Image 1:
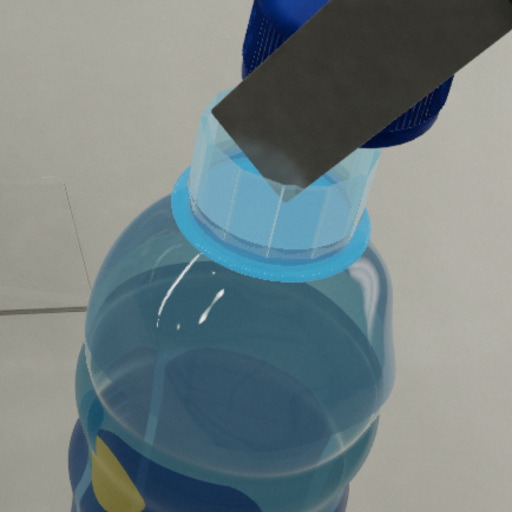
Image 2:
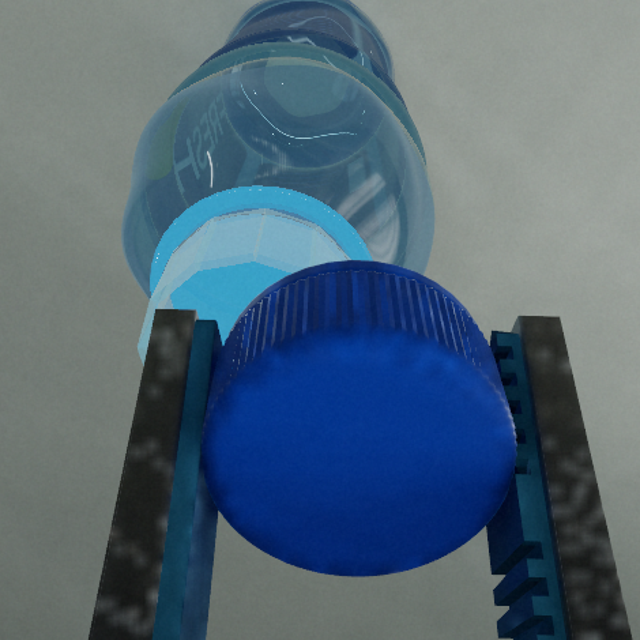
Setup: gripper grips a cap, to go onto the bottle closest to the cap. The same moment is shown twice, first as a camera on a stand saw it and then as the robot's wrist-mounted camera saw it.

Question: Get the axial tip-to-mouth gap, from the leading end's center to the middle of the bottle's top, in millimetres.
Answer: 3 mm

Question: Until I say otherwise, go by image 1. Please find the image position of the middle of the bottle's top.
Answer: (291, 133)

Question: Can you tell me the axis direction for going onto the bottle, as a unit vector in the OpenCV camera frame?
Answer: [-0.14, 0.71, 0.69]

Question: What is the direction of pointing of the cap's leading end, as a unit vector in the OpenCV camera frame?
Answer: [-0.15, 0.71, 0.69]

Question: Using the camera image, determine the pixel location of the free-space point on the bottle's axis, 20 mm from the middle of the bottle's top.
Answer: (312, 47)

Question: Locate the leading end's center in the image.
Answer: (339, 88)

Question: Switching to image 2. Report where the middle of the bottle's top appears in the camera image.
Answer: (251, 356)

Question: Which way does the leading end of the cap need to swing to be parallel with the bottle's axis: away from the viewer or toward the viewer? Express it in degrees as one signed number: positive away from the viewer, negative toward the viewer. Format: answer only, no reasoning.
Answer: 0

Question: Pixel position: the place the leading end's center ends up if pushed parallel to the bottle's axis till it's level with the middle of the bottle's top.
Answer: (353, 363)

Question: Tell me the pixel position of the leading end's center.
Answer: (354, 376)

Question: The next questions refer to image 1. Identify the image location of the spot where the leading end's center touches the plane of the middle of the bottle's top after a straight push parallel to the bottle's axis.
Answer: (336, 102)

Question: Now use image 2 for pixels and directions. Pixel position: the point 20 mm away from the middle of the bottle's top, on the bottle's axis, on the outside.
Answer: (234, 441)

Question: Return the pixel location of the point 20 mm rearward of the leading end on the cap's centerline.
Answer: (358, 469)

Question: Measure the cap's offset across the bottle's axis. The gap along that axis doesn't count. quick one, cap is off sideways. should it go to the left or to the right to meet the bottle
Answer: to the left

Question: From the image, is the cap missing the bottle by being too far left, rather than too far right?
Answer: No
